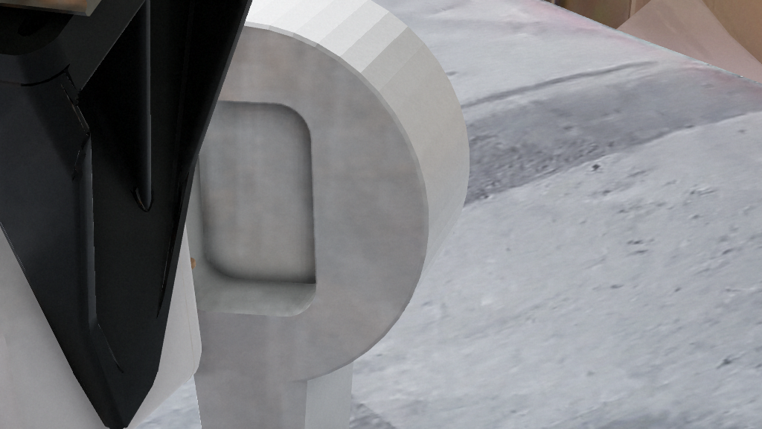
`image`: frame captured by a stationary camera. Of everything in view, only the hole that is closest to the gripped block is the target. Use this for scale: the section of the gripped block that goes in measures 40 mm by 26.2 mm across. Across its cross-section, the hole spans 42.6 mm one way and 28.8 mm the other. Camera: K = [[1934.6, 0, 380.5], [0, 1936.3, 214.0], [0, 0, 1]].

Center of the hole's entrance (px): [240, 209]
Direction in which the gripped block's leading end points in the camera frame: [0.46, -0.43, 0.78]
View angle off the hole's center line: 25.9°
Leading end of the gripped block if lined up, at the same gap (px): [195, 254]
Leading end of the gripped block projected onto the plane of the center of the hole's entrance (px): [225, 183]
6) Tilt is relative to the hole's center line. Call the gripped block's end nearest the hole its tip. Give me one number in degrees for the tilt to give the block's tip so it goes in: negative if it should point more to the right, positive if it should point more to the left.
+13.5°
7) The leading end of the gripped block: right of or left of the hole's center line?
Left
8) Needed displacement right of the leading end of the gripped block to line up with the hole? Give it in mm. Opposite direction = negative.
2.9
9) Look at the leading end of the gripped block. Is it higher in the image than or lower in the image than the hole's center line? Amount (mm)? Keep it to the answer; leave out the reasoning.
Higher, 5.0 mm
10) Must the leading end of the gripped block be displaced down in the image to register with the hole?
Yes
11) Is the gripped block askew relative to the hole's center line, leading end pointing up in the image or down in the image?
Up
